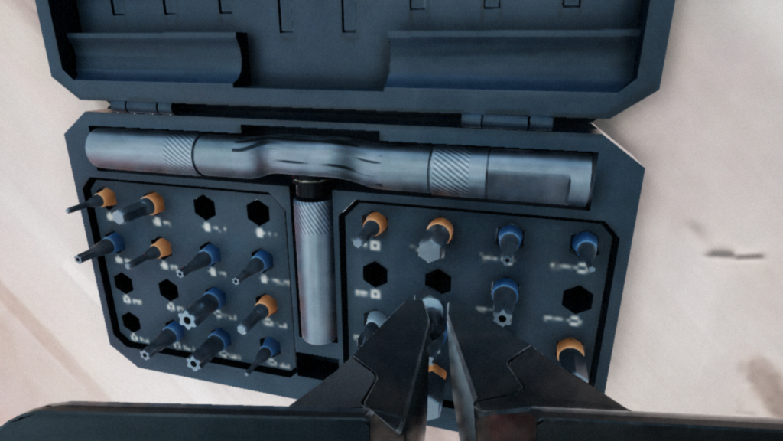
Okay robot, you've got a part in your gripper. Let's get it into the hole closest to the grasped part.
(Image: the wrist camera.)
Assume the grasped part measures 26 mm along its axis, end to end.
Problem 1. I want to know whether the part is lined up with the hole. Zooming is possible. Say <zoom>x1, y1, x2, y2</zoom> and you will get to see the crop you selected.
<zoom>310, 240, 490, 420</zoom>
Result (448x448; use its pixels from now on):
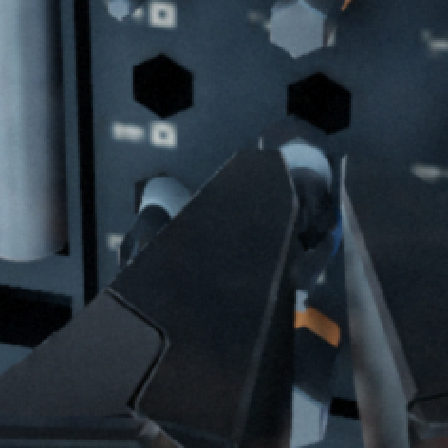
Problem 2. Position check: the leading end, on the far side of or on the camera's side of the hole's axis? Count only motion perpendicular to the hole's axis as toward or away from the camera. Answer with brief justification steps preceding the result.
Leading end at (291, 147), hole at (319, 105)
Gap along the axis ≈ 13.7 mm
Pushed straight in, it lands at (316, 89)
Its miss has a component of 13.9 px towards the camera
Scale that way ≈ 8.13 px/mm
Offset = 13.9 / 8.13 = 1.7 mm
Answer: camera's side
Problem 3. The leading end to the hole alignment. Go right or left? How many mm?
right, 0.9 mm
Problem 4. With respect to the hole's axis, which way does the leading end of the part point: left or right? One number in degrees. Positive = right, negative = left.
-9
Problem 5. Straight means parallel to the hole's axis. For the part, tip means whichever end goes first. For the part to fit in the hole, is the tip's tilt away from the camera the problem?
Yes
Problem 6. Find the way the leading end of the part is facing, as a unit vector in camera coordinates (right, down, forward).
[0.01, -0.11, 0.99]
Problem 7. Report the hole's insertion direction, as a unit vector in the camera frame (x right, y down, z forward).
[0.27, -0.32, 0.91]
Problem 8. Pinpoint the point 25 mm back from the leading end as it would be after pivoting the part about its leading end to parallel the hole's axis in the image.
(229, 293)
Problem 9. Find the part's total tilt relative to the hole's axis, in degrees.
20°
